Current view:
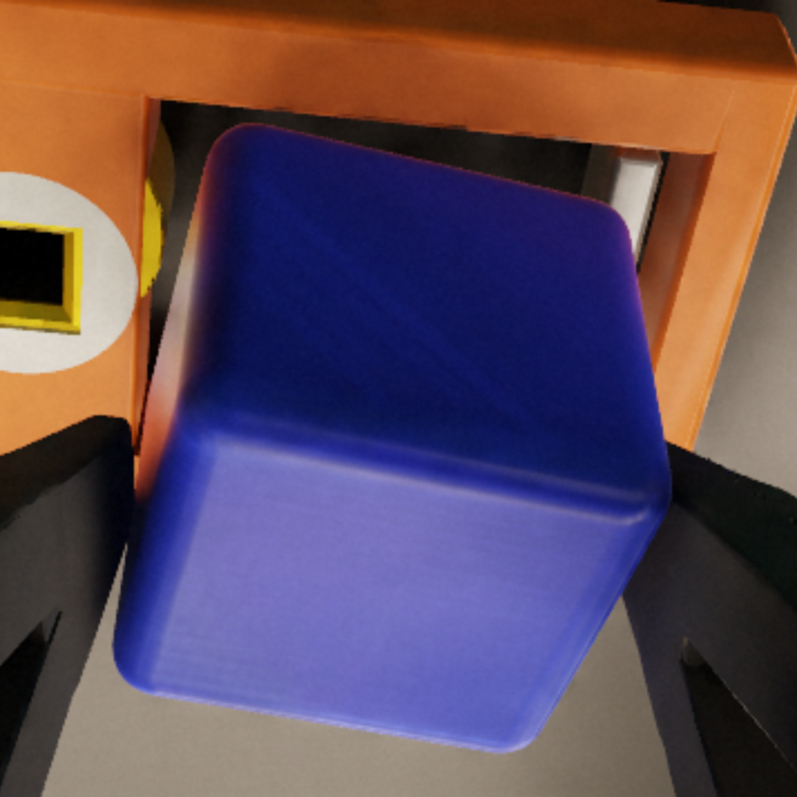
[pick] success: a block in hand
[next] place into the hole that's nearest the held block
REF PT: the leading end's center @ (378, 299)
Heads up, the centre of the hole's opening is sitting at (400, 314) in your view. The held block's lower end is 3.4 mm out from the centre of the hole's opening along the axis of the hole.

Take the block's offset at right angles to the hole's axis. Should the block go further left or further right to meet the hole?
right

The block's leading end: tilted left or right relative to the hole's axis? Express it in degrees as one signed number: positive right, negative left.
0.2

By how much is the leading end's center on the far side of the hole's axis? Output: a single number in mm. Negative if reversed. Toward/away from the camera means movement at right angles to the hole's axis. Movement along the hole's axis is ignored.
-4.2

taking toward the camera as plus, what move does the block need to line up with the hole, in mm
-4.2 mm

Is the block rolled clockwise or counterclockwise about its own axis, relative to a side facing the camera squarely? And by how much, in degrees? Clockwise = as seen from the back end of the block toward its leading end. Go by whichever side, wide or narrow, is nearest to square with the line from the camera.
clockwise, 15.4°

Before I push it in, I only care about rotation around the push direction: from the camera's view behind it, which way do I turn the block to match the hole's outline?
Counterclockwise

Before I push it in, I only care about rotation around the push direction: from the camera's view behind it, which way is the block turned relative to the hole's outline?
Clockwise

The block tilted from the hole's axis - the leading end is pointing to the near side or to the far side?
near side

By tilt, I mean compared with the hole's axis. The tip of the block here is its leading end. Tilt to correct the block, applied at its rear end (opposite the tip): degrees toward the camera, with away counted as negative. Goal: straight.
5.7°
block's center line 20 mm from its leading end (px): (377, 438)
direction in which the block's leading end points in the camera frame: [0.03, -0.69, 0.72]
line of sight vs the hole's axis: 35.1°
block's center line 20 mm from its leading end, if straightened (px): (378, 423)
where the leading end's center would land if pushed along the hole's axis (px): (377, 281)
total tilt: 5.7°
